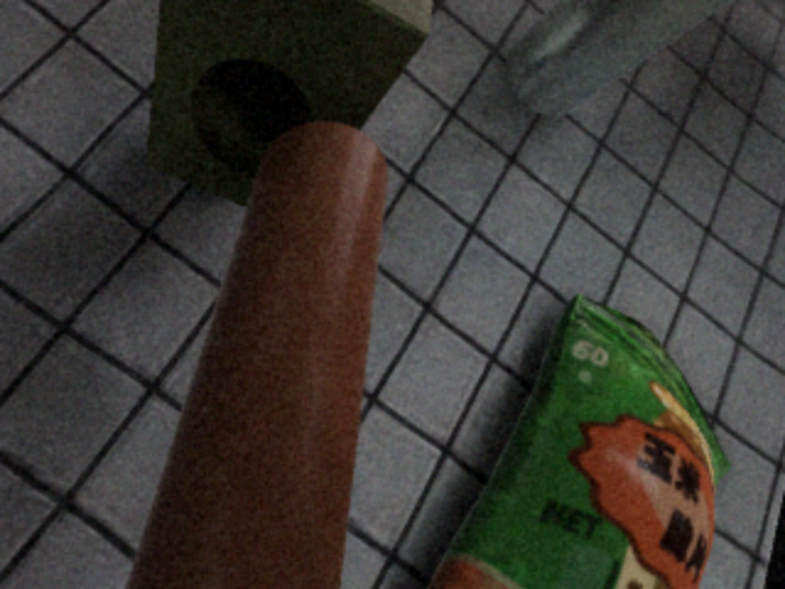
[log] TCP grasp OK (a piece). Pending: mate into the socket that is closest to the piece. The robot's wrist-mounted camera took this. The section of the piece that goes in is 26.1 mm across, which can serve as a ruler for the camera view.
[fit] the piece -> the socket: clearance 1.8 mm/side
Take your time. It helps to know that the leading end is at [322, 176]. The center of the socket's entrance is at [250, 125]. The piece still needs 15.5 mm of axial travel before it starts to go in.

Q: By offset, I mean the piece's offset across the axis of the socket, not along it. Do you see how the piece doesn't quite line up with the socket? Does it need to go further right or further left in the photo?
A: It needs to go further left.
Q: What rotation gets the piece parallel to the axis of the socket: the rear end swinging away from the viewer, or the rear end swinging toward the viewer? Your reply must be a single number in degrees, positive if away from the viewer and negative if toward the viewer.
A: 0
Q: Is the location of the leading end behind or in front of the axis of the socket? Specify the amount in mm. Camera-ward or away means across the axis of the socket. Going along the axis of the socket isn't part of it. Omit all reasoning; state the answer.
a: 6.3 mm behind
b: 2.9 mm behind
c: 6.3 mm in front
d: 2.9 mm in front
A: c
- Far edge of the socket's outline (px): [241, 172]
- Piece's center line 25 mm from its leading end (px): [299, 276]
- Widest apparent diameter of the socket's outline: 130 px
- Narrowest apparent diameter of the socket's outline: 108 px
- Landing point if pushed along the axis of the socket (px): [333, 126]
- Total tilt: 0°
